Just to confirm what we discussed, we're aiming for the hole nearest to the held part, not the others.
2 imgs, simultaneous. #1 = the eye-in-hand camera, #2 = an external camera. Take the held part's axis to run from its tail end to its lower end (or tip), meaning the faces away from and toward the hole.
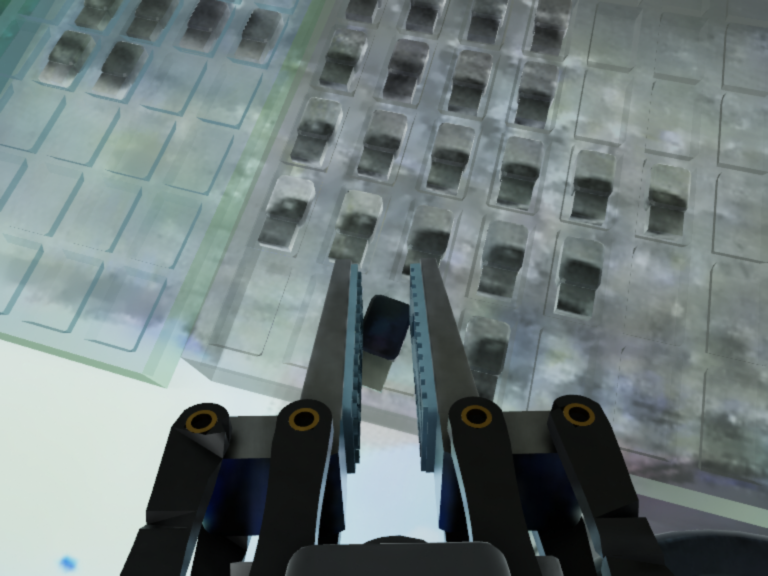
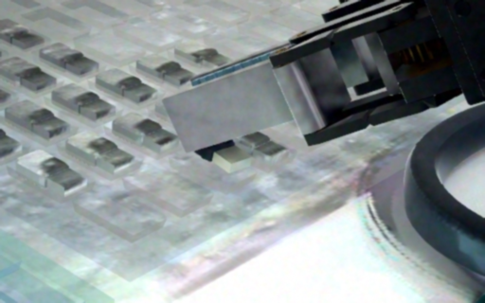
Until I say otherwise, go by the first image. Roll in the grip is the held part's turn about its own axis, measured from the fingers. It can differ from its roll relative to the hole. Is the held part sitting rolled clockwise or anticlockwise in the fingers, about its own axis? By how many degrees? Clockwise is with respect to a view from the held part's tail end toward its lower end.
clockwise, 21°
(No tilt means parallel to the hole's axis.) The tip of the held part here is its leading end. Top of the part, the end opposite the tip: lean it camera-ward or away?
Away
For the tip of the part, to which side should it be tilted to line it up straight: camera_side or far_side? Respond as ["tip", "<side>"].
["tip", "camera_side"]
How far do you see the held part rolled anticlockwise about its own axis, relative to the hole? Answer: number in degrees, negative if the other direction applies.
-5
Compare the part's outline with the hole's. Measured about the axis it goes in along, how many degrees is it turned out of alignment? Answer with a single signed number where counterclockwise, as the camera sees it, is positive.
-5 degrees
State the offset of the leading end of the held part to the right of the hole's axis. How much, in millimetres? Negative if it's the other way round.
-7.2
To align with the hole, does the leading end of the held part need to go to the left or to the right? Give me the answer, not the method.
right
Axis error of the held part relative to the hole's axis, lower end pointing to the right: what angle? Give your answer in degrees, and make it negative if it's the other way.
-1
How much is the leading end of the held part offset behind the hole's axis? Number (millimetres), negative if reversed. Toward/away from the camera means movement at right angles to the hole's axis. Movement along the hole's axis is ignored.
-3.2
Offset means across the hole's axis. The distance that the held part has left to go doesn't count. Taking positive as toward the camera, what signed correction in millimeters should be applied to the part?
-3.2 mm
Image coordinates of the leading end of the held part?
(379, 344)
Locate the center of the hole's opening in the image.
(400, 341)
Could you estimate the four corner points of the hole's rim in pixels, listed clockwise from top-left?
(386, 289), (440, 301), (416, 397), (359, 382)
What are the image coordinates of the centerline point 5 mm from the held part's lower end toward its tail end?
(379, 342)
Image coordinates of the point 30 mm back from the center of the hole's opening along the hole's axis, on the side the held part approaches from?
(400, 310)
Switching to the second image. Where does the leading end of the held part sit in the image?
(214, 155)
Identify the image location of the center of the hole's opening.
(212, 163)
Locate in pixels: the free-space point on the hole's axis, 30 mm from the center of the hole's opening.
(218, 98)
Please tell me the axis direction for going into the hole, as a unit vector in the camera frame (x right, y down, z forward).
[-0.09, 0.88, 0.46]
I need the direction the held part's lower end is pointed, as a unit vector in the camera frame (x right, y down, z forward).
[-0.20, 0.85, 0.48]
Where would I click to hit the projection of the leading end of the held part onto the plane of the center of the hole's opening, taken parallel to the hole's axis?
(212, 172)
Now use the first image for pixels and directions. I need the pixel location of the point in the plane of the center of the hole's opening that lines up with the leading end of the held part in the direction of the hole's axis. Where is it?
(380, 352)
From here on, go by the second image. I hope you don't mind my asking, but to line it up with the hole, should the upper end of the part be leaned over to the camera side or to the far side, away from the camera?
Far side
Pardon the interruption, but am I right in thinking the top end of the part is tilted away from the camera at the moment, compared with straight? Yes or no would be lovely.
No
